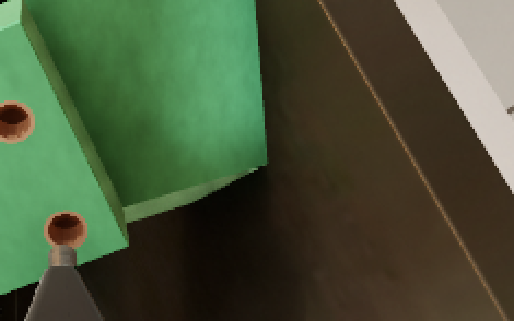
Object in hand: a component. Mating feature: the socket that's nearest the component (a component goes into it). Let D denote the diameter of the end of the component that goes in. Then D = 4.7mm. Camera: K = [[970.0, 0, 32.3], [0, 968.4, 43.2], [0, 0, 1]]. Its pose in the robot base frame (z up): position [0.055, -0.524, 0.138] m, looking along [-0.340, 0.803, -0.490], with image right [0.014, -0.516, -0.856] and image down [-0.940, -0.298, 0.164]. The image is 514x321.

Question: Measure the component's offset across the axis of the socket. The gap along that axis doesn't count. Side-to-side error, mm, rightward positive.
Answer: -0.8 mm
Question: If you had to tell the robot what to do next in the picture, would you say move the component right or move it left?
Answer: I'd say move it right.
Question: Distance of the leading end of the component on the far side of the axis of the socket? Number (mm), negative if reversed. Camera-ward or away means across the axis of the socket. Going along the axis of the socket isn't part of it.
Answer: -2.2
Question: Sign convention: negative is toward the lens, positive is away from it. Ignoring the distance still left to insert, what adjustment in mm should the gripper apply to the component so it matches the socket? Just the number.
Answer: 2.2
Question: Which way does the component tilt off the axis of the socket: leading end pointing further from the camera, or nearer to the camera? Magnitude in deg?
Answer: Can't tell exactly from this view: probably between 19° nearer and 17° further. I'd look again from closer, or from another side.
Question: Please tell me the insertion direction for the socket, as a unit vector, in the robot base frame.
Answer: [0.00, 0.85, -0.52]
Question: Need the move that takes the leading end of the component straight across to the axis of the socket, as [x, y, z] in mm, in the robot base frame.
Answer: [-2.1, -0.5, -0.8]
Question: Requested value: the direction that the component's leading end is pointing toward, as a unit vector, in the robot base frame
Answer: [0.16, 0.84, -0.51]
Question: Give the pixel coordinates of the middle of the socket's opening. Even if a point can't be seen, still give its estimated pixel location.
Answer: [66, 230]
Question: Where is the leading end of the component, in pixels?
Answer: [62, 253]
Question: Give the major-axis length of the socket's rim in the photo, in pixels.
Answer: 37 px
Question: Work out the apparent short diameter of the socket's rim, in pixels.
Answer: 31 px
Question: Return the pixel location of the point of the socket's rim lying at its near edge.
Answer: [65, 214]
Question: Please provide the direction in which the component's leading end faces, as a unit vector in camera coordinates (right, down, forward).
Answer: [0.00, -0.48, 0.87]
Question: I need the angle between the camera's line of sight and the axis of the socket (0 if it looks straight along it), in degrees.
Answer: 31°
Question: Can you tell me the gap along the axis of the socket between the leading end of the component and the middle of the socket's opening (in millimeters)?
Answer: 10.8 mm
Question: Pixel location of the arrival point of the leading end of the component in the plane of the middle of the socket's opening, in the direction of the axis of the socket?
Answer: [61, 220]
